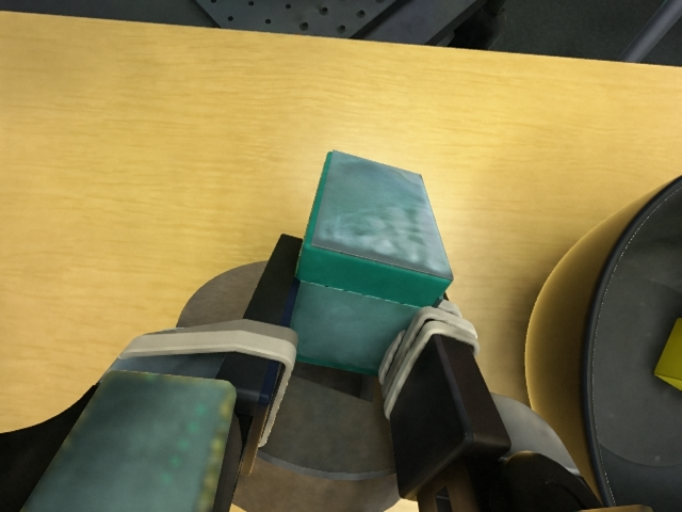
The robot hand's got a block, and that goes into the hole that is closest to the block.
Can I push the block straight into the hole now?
No. Tilt the block's tail end 16° further from the camera, pivoting on its leading end. Twist it 9° clockwise, as seen from its tail end. Shift the block 1.8 mm nearer to the camera. Then slide it straight in.
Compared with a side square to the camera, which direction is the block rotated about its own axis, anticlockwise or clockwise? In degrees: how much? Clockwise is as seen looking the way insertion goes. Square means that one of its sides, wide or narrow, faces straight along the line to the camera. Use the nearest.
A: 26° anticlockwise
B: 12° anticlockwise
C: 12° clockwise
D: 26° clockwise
B
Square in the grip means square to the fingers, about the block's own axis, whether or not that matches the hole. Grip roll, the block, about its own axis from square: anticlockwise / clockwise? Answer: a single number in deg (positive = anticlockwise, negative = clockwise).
1
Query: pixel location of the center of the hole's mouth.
(328, 325)
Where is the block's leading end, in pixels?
(337, 306)
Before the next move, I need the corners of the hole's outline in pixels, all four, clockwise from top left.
(301, 277), (378, 303), (372, 403), (250, 361)
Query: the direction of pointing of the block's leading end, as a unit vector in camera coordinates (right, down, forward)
[-0.25, 0.72, 0.65]
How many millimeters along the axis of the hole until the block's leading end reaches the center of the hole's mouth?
6.4 mm
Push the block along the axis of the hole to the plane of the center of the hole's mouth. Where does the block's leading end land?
(331, 322)
